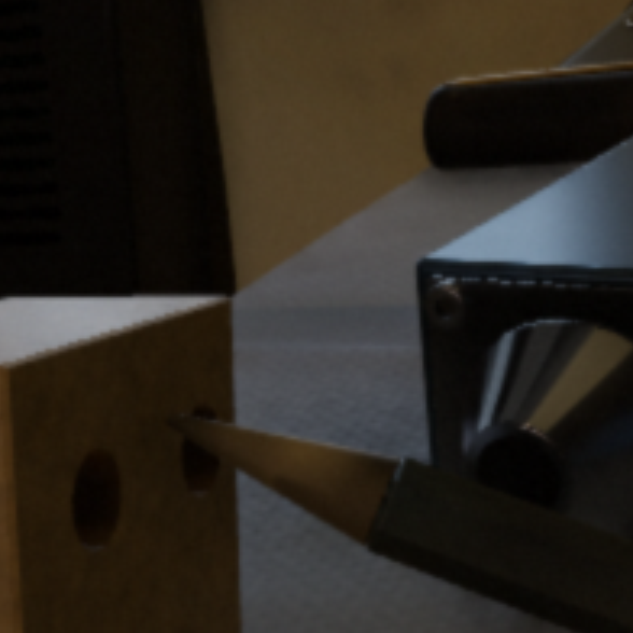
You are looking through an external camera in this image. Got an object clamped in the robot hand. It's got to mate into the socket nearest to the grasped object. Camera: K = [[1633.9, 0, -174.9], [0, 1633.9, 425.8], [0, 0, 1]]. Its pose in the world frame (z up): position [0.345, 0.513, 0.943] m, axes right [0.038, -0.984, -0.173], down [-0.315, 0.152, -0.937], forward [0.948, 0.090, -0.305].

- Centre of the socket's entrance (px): (97, 499)
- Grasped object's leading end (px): (167, 418)
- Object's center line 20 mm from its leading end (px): (437, 521)
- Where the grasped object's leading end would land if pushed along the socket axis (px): (111, 416)
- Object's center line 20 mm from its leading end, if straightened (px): (446, 431)

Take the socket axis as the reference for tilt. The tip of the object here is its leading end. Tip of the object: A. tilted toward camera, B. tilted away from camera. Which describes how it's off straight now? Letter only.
A

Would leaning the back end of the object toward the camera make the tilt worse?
No

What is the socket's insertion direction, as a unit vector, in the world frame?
[0.55, 0.84, 0.00]

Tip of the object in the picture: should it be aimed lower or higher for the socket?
lower

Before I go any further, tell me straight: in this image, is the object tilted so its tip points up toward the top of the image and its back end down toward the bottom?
Yes

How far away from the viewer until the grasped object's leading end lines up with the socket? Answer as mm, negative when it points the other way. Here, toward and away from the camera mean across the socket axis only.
-1

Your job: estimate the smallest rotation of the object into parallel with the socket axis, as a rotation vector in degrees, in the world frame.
[-19, 13, -8]

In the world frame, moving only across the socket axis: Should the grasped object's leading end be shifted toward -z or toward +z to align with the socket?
-z

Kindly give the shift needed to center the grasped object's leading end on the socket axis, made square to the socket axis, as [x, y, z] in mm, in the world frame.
[-3.2, 2.1, -5.3]
